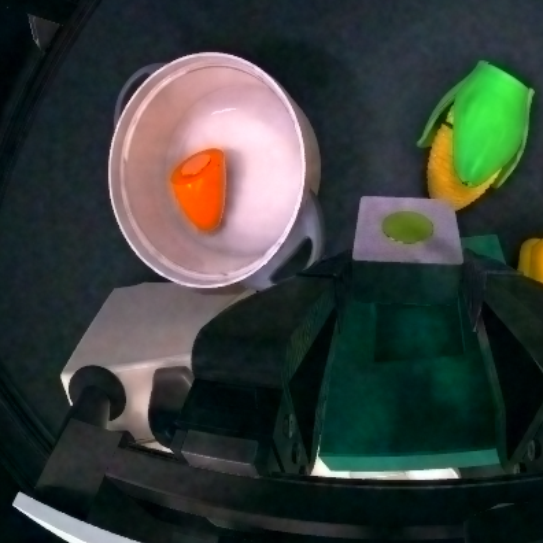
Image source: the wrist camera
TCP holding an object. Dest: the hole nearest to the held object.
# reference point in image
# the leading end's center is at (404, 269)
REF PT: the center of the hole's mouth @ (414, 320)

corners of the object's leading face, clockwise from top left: (361, 236), (446, 240), (454, 306), (353, 302)
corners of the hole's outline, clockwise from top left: (371, 291), (456, 283), (466, 354), (366, 362)
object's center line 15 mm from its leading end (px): (406, 239)
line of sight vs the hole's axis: 40.5 degrees
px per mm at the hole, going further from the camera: 1.9
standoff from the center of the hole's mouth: 18.7 mm
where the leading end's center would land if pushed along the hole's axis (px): (410, 301)
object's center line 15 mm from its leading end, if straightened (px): (399, 238)
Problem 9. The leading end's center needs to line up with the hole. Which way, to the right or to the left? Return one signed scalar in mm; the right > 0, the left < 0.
0.7
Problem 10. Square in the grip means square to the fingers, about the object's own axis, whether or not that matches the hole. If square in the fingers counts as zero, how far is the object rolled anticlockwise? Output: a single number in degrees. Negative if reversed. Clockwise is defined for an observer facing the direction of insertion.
-0.9
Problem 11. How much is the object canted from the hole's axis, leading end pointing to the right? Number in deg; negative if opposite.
-10.5
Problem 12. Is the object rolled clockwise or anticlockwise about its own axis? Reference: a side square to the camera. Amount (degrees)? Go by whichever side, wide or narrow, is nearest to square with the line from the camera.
3.5 degrees anticlockwise
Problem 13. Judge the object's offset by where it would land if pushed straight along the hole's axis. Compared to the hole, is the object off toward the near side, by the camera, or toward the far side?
Toward the far side, 11.2 mm.
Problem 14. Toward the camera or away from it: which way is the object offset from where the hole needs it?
Away
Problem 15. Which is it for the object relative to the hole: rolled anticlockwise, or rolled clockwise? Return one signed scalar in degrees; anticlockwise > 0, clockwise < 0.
-0.3
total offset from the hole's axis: 11.2 mm
